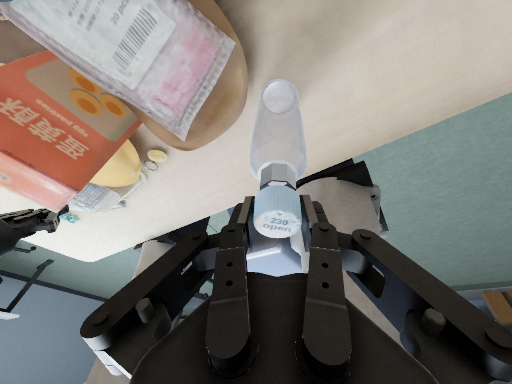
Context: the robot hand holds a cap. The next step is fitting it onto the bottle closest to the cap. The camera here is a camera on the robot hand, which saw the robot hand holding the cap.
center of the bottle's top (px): (277, 193)
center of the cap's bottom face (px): (277, 201)
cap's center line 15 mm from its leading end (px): (277, 216)
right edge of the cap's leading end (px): (300, 201)
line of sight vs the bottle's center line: 48 degrees
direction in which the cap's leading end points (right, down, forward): [0.07, -0.70, 0.71]
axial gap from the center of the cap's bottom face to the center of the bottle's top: 3.7 mm
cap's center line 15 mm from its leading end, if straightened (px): (276, 217)
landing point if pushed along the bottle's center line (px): (277, 197)
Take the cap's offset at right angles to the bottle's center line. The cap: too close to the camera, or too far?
Too far
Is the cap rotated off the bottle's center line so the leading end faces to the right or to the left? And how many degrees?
1 degree left
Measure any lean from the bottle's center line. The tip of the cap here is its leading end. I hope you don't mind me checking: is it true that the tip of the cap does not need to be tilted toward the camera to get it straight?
No
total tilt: 4 degrees
